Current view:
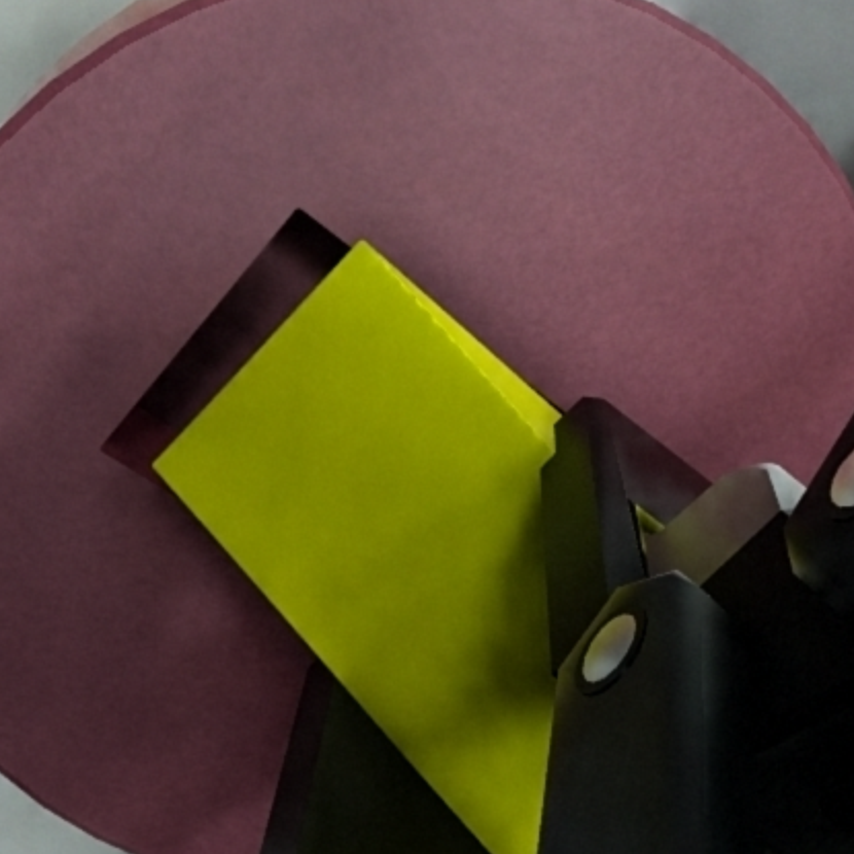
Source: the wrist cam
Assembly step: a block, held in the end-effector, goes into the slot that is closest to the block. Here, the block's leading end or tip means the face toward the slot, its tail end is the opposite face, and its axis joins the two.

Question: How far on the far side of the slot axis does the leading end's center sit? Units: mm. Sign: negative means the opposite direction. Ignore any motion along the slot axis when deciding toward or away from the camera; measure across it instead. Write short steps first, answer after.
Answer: Leading end at x=500, y=556, slot at x=440, y=498
Gap along the axis ≈ 12.7 mm
Pushed straight in, it lands at x=475, y=496
Its miss has a component of 11.1 px away from the camera
Scale that way ≈ 8.21 px/mm
Offset = 11.1 / 8.21 = 1.4 mm
Answer: +1.4

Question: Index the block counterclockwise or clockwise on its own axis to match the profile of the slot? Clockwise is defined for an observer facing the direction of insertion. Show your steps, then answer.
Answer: Across its leading end, its midline runs from x=252, y=353 to x=712, y=729
Matched to the slot, that would run from x=246, y=359 to x=717, y=724
So it's rolled about 2° clockwise
Answer: Counterclockwise

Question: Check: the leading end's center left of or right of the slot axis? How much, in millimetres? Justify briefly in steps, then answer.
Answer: Leading end at x=500, y=556, slot at x=440, y=498
Gap along the axis ≈ 12.7 mm
Pushed straight in, it lands at x=475, y=496
Its miss has a component of 32.7 px right
Scale that way ≈ 9.5 px/mm
Offset = 32.7 / 9.5 = 3.4 mm
Answer: Right, 3.4 mm

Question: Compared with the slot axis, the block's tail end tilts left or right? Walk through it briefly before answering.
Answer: Leading end at x=500, y=556
20 mm back along its center line: x=497, y=678
If it were straight, that would be at x=551, y=676
The difference has a component of 50.4 px left
At about 12.21 px/mm, that's 50.4 / 12.21 = 4.1 mm
Its tail end leans asin(4.1 / 20) = 12° that way, so its leading end points right
Answer: Left

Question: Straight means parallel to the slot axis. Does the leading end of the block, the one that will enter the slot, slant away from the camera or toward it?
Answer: away

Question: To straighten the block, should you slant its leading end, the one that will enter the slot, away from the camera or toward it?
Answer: toward
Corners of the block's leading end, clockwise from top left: x=362, y=236, x=818, y=640, x=611, y=812, x=149, y=462
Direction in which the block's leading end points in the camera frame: [-0.06, -0.38, 0.92]
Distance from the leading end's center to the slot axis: 3.7 mm
